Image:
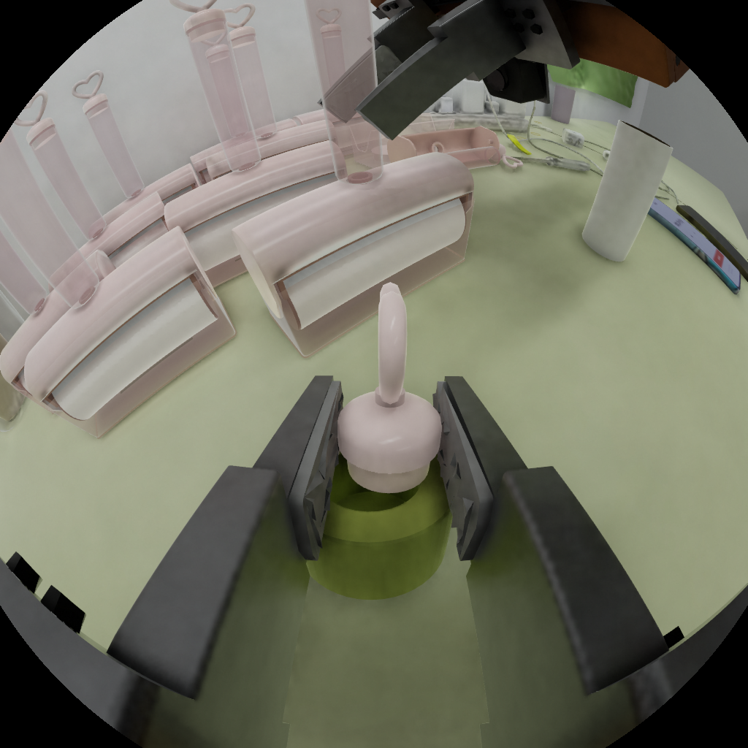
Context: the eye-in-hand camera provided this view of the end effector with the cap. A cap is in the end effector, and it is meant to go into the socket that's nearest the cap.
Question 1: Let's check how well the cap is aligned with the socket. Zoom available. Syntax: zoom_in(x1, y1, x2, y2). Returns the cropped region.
zoom_in(250, 270, 560, 580)
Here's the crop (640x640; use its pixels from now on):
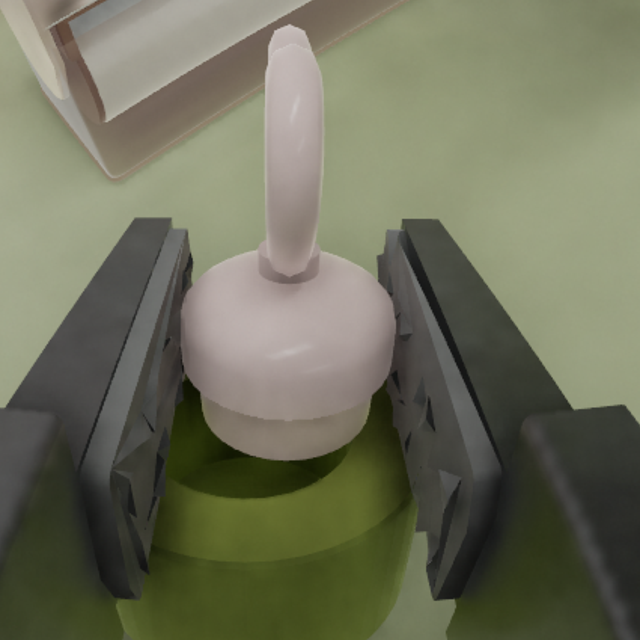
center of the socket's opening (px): (247, 424)
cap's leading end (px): (285, 401)
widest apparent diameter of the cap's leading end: 167 px
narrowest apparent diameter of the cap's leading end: 107 px
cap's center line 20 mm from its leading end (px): (289, 239)
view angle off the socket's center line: 52°
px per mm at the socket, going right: 9.2
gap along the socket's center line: 1 mm
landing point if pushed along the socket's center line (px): (285, 410)
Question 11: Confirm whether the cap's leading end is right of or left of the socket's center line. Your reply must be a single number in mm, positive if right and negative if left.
4
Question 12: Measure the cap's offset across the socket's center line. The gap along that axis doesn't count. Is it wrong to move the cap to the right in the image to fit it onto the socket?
Yes
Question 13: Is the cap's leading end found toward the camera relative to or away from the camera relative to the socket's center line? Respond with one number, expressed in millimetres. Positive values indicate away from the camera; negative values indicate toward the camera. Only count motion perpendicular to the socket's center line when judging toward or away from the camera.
3
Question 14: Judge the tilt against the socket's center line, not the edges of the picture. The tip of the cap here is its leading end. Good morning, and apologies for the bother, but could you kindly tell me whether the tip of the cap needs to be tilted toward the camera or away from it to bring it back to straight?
Toward
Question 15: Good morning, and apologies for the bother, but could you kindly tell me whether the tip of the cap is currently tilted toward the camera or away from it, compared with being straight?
Away
